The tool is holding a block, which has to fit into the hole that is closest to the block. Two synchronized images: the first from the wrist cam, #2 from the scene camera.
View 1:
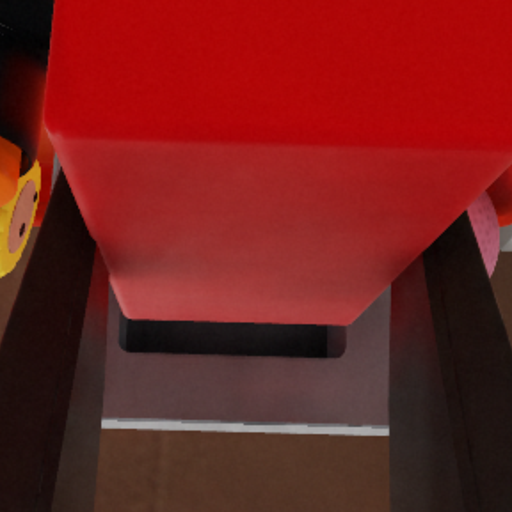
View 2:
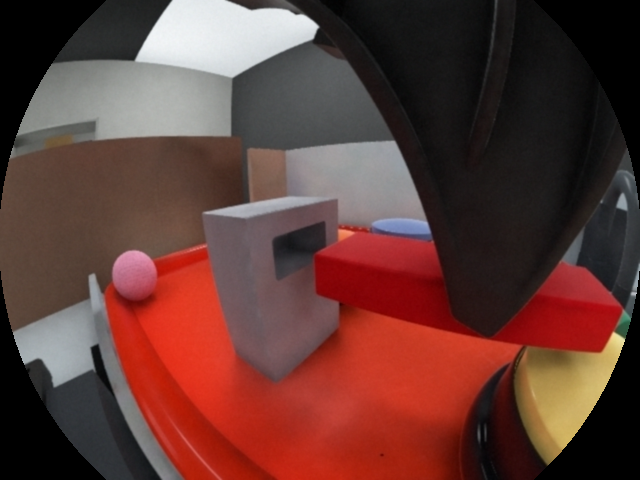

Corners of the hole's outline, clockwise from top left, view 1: (125,231), (345,238), (346,358), (117,351)
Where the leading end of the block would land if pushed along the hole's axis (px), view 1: (235,282)
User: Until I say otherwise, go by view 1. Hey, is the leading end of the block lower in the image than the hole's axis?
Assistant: No
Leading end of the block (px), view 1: (240,264)
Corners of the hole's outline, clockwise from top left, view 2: (271,238), (325,220), (326,255), (276,282)
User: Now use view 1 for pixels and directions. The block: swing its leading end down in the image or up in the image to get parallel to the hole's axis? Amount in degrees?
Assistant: 0.2° up
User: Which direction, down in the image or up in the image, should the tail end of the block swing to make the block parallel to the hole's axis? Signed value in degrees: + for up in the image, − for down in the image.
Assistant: -0.2
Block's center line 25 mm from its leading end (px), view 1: (248,228)
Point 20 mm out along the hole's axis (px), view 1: (240,271)
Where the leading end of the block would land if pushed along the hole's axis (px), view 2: (303,252)
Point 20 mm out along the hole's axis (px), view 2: (350,257)
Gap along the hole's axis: 15 mm
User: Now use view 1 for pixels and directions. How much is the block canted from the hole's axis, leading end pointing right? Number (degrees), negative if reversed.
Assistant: 0.6
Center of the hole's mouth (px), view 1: (234,294)
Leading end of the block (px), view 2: (337,259)
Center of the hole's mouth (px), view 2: (303,248)
